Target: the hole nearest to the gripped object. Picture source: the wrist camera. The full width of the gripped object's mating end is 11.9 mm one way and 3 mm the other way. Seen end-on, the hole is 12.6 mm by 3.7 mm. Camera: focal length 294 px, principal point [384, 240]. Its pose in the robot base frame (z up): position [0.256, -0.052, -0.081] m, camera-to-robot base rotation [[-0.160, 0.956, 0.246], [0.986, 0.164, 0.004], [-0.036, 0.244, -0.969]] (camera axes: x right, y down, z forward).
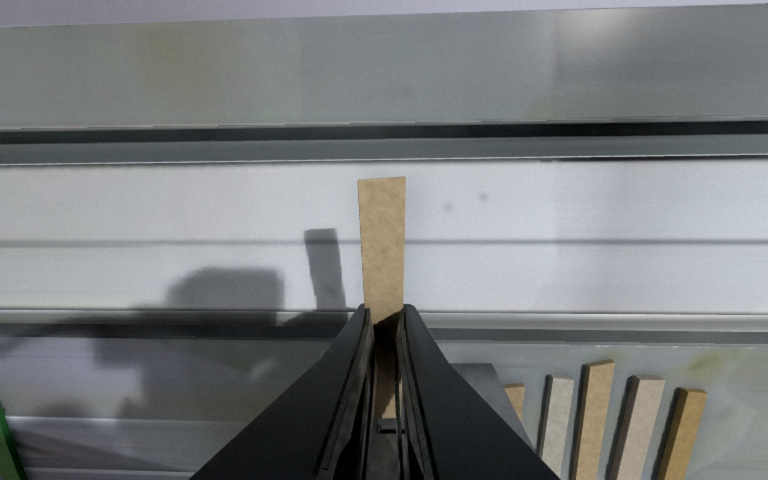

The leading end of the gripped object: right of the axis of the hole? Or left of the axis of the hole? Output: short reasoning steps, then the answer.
Leading end at [385, 415], hole at [394, 429]
Gap along the axis ≈ 2.6 mm
Pushed straight in, it lands at [386, 421]
Its miss has a component of 8.7 px left
Scale that way ≈ 2.63 px/mm
Offset = 8.7 / 2.63 = 3.3 mm
Final answer: left

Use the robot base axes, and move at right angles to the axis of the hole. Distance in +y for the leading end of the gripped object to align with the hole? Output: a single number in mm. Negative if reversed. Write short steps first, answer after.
Move right ≈ 3.3 mm, along [-0.18, 0.98, -0.03]
Move away from the camera ≈ -3.7 mm, along [0.01, -0.03, -1.00]
y: 3.3 × 0.98 + -3.7 × -0.03 = 3.3 mm
Final answer: +3.3

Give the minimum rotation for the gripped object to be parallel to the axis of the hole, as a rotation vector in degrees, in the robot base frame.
[1, -7, 0]

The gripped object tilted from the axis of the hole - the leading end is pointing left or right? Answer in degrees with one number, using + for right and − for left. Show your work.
Leading end at [385, 415]
50 mm back along its center line: [382, 304]
If it were straight, that would be at [382, 295]
The difference has a component of 0.3 px right
At about 3.01 px/mm, that's 0.3 / 3.01 = 0.1 mm
Its back end leans asin(0.1 / 50) = 0° that way
Final answer: 0

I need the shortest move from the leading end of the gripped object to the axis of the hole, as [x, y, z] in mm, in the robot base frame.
[-0.6, 3.4, 3.6]

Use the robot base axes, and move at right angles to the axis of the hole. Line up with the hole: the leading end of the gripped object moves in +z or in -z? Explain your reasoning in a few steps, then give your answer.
Move right ≈ 3.3 mm, along [-0.18, 0.98, -0.03]
Move away from the camera ≈ -3.7 mm, along [0.01, -0.03, -1.00]
z: 3.3 × -0.03 + -3.7 × -1.0 = 3.6 mm
Final answer: +z

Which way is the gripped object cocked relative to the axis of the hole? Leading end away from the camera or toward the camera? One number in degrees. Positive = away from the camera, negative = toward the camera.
+7

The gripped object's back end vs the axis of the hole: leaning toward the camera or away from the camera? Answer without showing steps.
toward

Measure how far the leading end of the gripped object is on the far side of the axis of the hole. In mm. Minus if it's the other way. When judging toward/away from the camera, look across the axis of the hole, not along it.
+3.7

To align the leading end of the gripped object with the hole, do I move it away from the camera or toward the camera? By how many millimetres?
3.7 mm toward

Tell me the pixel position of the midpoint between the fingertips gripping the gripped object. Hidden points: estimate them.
[384, 320]

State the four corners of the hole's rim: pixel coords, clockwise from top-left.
[378, 424], [411, 425], [412, 433], [377, 433]

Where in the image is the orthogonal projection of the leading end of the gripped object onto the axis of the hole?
[394, 423]

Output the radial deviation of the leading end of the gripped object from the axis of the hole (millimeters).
4.9
